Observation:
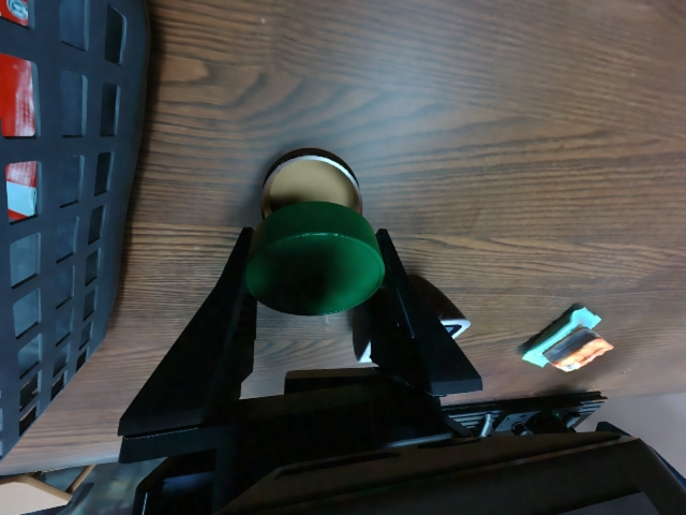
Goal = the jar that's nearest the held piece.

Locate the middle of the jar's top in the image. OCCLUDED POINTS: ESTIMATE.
(313, 211)
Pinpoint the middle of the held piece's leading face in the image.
(316, 253)
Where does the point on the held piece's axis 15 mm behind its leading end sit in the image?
(317, 275)
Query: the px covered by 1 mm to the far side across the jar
1.7
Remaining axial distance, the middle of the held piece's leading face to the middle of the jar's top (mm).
17.9 mm
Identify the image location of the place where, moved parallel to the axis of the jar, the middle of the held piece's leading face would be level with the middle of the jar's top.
(315, 240)
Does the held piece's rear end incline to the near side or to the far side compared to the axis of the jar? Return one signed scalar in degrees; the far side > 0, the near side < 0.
20
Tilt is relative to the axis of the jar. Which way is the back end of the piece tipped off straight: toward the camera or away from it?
The back end is tipped away from the camera.
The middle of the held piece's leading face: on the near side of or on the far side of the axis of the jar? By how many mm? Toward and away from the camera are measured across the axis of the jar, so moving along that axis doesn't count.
18.6 mm to the far side
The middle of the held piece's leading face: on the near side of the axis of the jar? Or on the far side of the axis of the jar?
Far side
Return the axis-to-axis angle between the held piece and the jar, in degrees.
20
